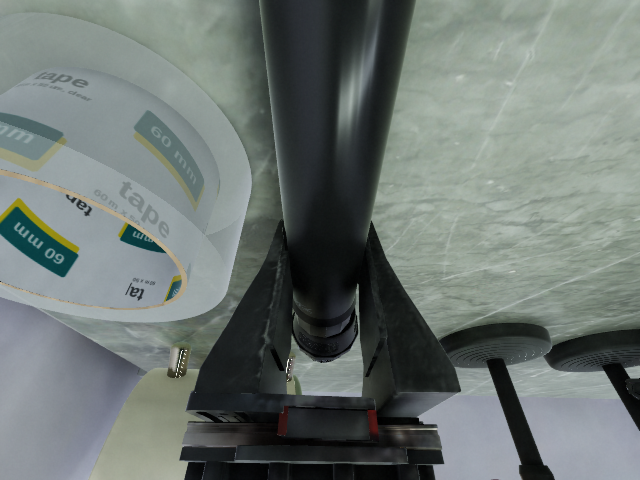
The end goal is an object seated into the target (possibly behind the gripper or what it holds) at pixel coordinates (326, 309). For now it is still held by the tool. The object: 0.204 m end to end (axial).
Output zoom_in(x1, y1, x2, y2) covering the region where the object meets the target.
zoom_in(200, 80, 490, 370)
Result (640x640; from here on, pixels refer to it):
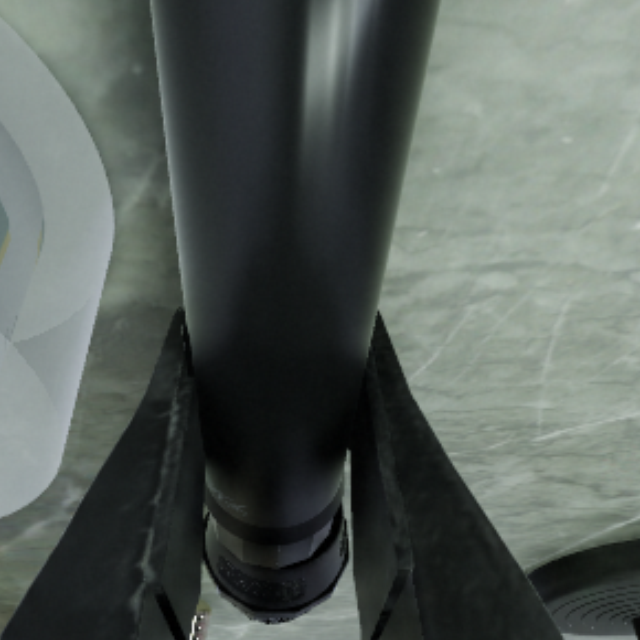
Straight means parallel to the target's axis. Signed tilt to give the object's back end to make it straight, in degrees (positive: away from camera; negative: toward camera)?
+2°
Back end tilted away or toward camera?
toward
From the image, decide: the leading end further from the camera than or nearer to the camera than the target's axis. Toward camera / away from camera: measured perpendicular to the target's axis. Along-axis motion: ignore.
Nearer
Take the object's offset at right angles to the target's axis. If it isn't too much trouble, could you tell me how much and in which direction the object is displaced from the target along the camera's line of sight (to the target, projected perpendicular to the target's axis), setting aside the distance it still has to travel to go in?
2.4 mm toward the camera
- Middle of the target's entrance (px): (278, 507)
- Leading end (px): (271, 507)
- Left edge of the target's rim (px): (214, 501)
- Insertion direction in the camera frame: [-0.02, 0.65, 0.76]
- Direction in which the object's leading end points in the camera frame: [-0.01, 0.62, 0.78]
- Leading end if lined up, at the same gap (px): (278, 500)
